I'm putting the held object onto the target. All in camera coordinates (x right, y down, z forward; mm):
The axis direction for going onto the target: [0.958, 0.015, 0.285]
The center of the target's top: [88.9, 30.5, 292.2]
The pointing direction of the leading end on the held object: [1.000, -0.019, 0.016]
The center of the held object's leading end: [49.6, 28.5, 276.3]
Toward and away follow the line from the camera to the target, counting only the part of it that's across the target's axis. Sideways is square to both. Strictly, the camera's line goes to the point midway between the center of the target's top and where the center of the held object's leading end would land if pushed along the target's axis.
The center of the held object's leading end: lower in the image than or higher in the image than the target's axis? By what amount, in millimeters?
Higher, 1 mm
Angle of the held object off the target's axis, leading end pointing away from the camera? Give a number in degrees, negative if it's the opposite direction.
-16
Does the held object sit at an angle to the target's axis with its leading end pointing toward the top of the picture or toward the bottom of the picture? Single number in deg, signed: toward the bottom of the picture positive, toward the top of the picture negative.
0
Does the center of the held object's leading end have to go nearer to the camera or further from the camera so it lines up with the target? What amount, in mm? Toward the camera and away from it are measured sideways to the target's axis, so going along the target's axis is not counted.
Further, 4 mm
